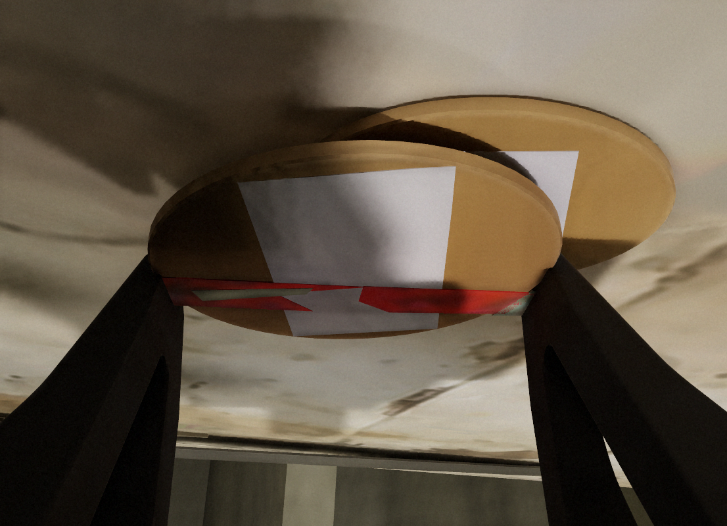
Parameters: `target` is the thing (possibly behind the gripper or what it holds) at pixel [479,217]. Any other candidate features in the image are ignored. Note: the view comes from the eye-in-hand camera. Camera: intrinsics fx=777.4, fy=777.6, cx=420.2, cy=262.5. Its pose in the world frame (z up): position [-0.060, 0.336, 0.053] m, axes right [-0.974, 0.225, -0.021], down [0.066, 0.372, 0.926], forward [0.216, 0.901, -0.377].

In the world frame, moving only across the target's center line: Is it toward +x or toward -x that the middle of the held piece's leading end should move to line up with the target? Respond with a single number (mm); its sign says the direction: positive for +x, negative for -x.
-15.7
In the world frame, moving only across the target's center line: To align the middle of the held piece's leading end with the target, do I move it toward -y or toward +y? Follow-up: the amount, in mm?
+y, 8.1 mm
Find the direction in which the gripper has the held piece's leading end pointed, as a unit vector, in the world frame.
[0.10, 0.04, -0.99]
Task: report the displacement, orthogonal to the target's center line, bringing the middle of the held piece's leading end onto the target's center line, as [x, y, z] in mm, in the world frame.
[-15.7, 8.1, 0.0]
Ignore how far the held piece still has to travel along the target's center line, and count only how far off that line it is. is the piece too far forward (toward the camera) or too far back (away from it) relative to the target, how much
too far forward, 4.2 mm
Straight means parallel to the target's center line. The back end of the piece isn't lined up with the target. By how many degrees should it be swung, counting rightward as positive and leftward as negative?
-5.1°
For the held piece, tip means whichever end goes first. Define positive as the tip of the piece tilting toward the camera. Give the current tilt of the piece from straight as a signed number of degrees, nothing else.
-3.6
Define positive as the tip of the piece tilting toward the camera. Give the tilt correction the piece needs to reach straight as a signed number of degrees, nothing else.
3.6
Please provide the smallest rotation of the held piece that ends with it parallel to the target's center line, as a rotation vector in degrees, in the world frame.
[-2, 6, 0]
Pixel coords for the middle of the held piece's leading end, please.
(359, 255)
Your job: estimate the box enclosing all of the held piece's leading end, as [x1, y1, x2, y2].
[150, 140, 560, 328]
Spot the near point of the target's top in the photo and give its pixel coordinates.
(498, 111)
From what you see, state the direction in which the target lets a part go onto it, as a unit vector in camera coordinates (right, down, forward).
[0.02, -0.93, 0.38]
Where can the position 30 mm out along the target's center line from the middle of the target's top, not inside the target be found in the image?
(481, 419)
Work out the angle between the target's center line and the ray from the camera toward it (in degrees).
64.4°
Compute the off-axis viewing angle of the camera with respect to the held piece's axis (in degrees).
63.5°
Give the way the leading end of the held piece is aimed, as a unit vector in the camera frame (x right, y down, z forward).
[-0.07, -0.90, 0.43]
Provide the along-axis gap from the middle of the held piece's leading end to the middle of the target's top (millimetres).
8.4 mm
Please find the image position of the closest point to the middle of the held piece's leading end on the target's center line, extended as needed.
(479, 269)
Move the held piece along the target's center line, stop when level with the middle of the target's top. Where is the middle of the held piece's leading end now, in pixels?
(362, 202)
